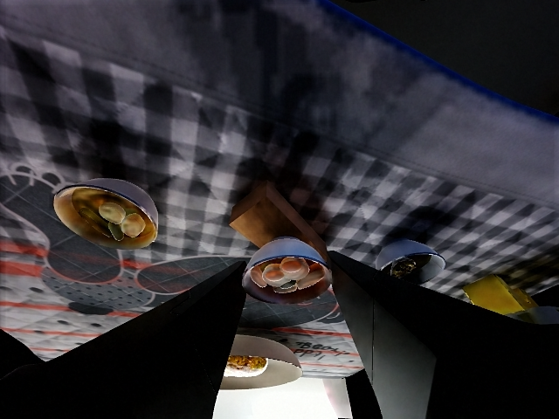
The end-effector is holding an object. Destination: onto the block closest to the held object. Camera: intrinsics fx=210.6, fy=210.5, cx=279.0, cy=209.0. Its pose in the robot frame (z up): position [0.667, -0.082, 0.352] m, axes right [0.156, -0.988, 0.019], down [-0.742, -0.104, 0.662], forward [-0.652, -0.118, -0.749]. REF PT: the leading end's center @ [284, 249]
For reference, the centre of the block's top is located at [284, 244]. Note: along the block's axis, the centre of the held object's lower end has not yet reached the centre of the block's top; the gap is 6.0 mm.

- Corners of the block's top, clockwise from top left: [224, 222], [266, 196], [332, 261], [296, 276]
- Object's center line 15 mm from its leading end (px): [286, 274]
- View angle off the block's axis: 51 degrees
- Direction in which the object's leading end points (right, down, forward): [-0.03, -0.66, 0.75]
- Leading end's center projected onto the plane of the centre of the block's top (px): [284, 240]
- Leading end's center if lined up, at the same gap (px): [284, 252]

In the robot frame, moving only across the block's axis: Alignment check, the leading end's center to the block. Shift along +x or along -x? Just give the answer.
-x

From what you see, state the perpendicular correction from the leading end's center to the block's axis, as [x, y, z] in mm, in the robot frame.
[-2.9, -0.5, 0.0]

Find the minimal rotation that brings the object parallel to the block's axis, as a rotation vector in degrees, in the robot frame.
[-1, 0, 0]

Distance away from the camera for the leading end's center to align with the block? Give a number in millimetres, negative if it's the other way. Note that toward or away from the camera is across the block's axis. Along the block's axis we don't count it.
2.9

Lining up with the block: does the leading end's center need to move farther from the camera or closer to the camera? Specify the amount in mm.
2.9 mm farther
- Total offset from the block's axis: 2.9 mm
